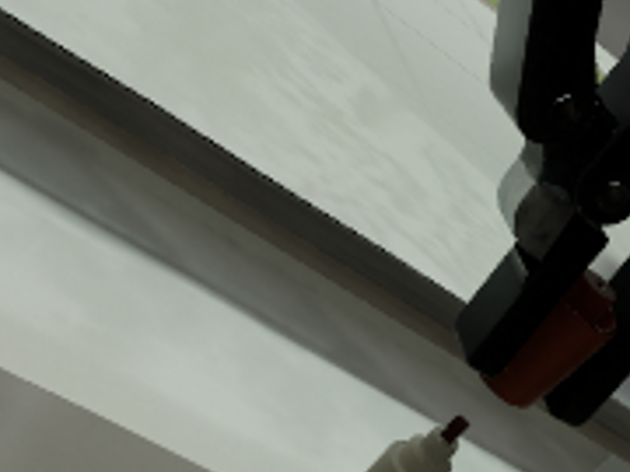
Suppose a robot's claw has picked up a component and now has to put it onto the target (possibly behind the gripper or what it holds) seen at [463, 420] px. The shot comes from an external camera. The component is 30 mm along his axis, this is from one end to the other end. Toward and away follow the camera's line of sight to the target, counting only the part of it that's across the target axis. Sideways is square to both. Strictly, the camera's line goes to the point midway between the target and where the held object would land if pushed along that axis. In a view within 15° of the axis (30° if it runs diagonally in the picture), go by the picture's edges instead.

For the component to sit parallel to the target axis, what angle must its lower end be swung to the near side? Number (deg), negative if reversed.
5

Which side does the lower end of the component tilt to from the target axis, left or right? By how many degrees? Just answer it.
2° left
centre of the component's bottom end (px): (503, 377)
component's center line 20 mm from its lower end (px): (565, 317)
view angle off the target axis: 65°
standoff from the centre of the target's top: 14.5 mm
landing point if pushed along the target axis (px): (462, 420)
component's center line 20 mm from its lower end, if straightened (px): (564, 313)
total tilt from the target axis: 5°
